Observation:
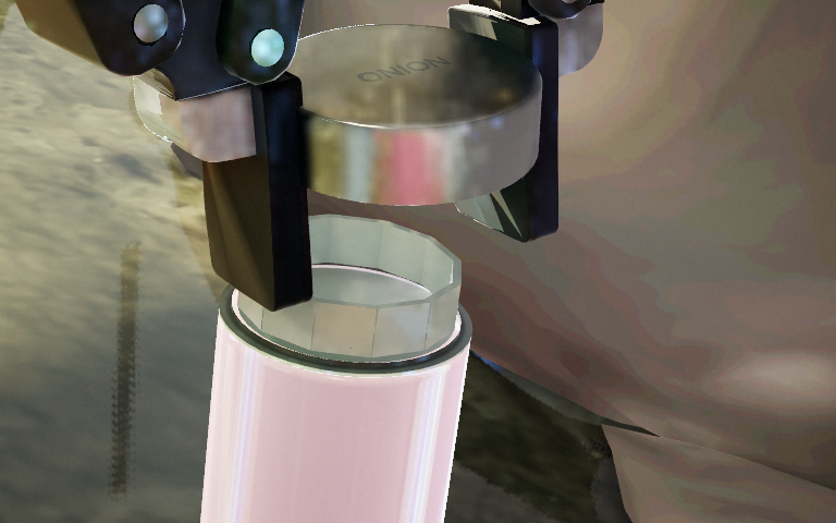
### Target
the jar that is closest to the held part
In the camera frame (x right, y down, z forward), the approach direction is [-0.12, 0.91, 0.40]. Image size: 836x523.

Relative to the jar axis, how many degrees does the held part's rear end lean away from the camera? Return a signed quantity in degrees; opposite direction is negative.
-4
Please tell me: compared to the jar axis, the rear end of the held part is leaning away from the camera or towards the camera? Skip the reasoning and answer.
towards
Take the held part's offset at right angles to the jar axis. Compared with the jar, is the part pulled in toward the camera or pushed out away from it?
Pulled in
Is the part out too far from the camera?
No
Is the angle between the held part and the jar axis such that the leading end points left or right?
right
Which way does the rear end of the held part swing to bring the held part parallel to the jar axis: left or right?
right
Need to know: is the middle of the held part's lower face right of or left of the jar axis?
right
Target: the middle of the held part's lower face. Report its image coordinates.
(400, 146)
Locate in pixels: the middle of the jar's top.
(353, 258)
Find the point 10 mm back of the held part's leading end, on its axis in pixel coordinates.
(402, 87)
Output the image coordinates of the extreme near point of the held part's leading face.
(395, 206)
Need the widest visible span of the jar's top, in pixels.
221 px
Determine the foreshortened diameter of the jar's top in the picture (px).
90 px
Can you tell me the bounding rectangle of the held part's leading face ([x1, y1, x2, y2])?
[263, 92, 537, 206]
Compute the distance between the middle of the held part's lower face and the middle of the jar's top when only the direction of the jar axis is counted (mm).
24 mm
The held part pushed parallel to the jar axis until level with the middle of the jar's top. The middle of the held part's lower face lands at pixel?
(383, 282)
